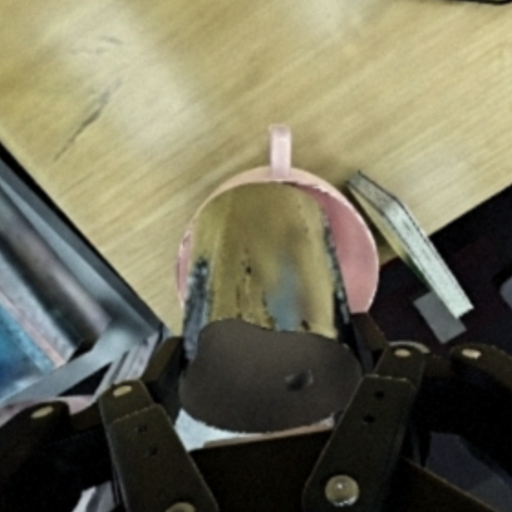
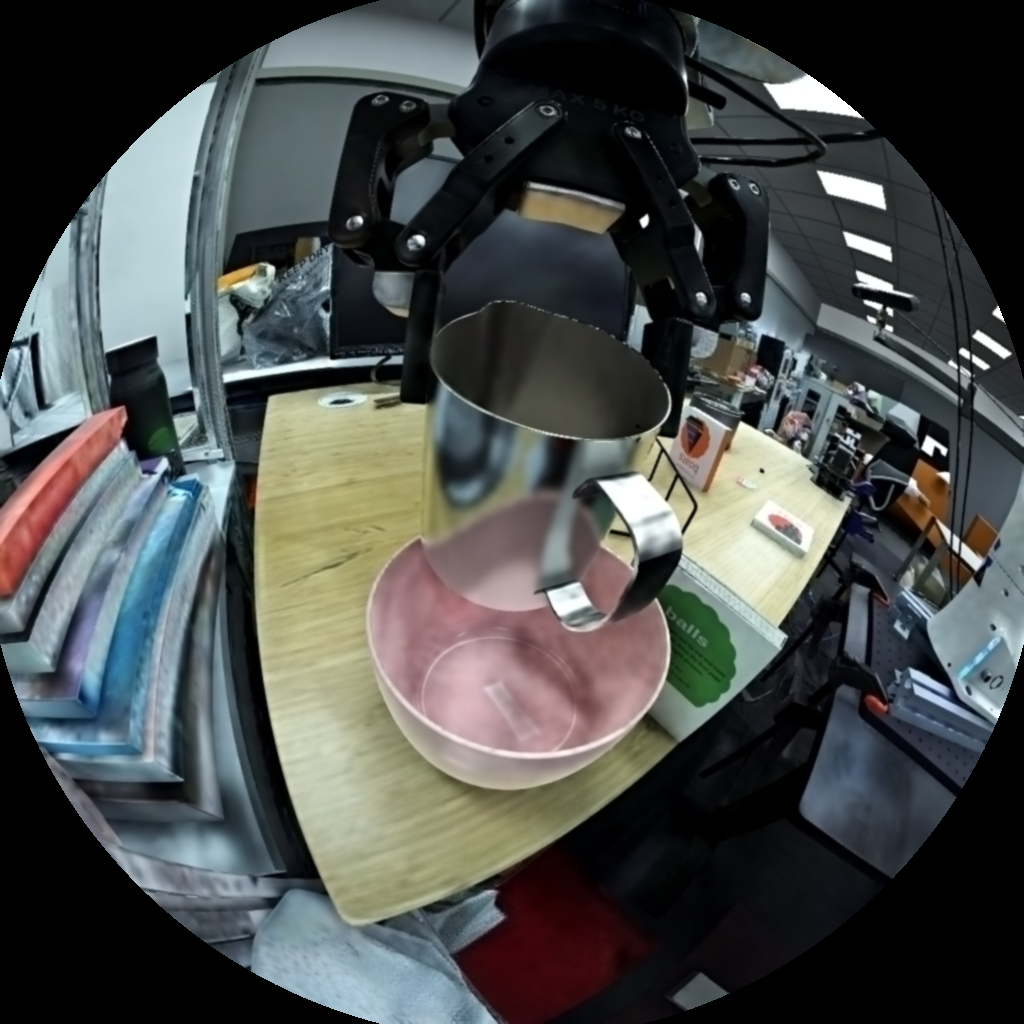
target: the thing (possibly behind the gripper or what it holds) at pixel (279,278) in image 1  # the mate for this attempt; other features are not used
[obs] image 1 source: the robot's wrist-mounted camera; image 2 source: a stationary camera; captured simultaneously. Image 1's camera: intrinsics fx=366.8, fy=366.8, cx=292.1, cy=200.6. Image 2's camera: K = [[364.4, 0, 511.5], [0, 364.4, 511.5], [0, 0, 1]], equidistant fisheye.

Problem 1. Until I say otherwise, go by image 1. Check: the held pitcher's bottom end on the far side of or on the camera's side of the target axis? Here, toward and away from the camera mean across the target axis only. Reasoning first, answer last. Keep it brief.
Image 1: leading end at (263, 241), target at (279, 278)
Image 2: leading end at (509, 528), target at (525, 606)
Let g be the gap along the axis, d the offset away from image 1's camera, and s the offset to the right in image 1
s ≈ -7.9 mm
In image 1 it looks -21.2 mm out along the axis: 0.46 g + 0.89 d + 0.03 s = -21.2
In image 2 it looks 31.0 mm out along the axis: 0.67 g - 0.72 d + 0.18 s = 31.0
Solving: g = 14.8 mm, d = -31.2 mm
So: Camera's side

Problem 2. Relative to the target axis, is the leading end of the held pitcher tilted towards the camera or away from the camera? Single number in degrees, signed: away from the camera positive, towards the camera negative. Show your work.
Leading end at (263, 241)
50 mm back along its center line: (268, 314)
If it were straight, that would be at (264, 285)
The difference has a component of 33.0 px away from the camera
At about 2.06 px/mm, that's 33.0 / 2.06 = 16.0 mm
Its tail end leans asin(16.0 / 50) = 19° that way, so its leading end points towards the camera
So: -19

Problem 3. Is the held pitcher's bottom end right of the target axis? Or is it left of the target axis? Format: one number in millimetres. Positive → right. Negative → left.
-7.9
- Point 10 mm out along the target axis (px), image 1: (280, 286)
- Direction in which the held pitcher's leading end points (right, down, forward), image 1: [-0.11, -0.56, 0.82]
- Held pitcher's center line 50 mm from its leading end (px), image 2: (531, 444)
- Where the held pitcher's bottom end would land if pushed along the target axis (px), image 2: (504, 553)
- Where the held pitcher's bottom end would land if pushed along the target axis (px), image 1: (262, 231)
